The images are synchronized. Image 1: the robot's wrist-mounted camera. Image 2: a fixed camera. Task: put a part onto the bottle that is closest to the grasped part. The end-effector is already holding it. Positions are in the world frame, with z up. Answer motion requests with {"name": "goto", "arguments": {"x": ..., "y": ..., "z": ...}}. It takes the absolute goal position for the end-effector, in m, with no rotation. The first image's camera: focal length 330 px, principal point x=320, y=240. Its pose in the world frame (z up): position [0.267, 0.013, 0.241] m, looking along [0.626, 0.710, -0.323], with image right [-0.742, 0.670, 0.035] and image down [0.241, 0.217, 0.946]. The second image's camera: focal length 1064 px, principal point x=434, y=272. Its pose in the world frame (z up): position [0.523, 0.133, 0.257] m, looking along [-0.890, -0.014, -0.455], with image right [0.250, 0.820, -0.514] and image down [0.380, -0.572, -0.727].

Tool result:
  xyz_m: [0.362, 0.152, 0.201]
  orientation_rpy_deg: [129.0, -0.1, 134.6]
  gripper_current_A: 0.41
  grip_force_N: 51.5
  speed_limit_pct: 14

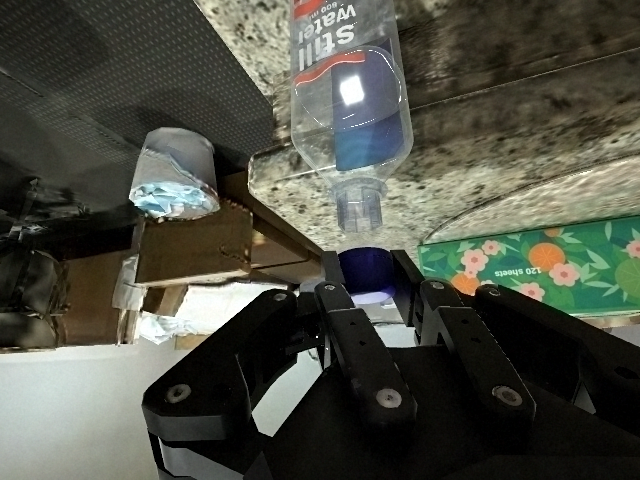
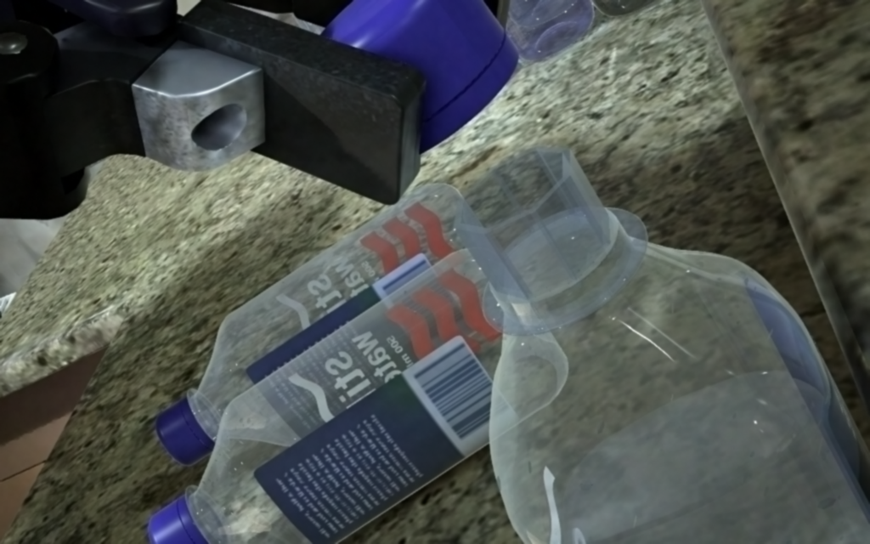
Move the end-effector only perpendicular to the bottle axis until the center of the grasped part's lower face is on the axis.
{"name": "goto", "arguments": {"x": 0.363, "y": 0.154, "z": 0.201}}

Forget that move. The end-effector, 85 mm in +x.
{"name": "goto", "arguments": {"x": 0.447, "y": 0.152, "z": 0.201}}
